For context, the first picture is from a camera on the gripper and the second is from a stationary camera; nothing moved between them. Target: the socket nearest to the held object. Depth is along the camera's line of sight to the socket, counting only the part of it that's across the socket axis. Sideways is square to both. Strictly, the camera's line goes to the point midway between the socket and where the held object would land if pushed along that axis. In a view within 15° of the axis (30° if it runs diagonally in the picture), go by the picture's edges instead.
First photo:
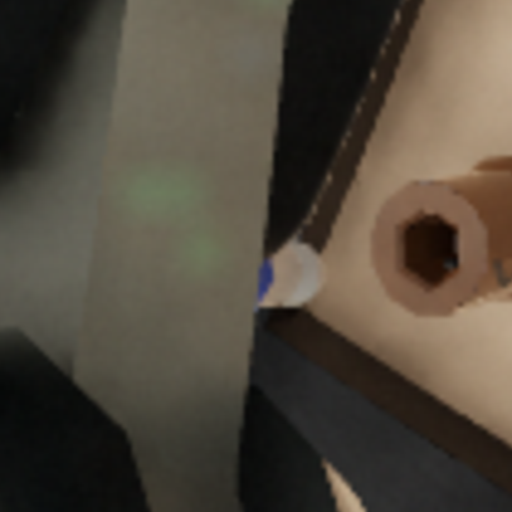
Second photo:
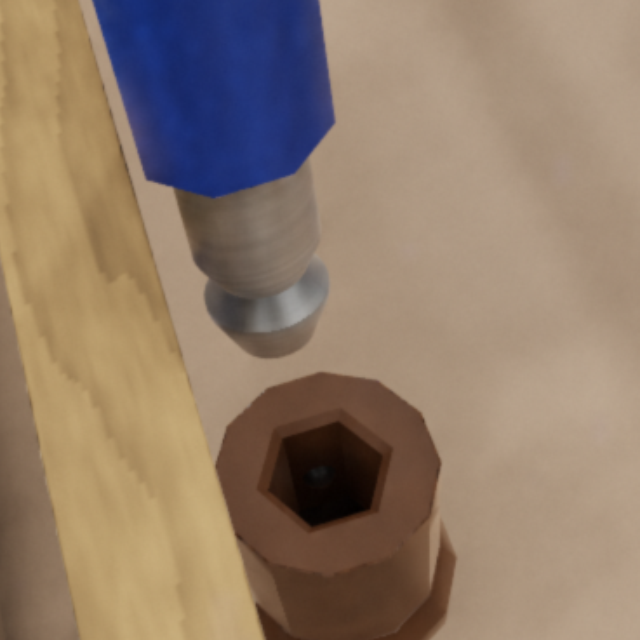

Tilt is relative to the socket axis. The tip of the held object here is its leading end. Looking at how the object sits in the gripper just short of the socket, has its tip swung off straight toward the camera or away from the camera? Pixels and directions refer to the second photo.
Its tip has swung 10° toward the camera.
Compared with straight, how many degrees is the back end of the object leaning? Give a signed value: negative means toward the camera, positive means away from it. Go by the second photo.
+10°
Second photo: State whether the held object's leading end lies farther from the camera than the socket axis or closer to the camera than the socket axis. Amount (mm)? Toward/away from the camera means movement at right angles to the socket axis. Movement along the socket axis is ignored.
closer, 2.2 mm
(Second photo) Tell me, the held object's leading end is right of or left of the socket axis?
left
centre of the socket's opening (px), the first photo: (424, 248)
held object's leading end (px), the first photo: (307, 274)
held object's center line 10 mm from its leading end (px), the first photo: (277, 273)
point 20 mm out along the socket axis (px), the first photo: (372, 264)
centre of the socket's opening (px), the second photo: (320, 469)
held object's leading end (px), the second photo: (275, 328)
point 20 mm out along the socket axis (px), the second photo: (315, 388)
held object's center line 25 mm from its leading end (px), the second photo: (229, 121)
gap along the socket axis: 36.0 mm
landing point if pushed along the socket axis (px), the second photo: (293, 487)
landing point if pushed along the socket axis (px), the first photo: (407, 245)
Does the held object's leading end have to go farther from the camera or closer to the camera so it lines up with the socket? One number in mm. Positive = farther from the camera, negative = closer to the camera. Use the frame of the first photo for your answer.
-3.8
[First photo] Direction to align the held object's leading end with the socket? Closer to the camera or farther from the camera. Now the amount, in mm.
closer, 3.8 mm
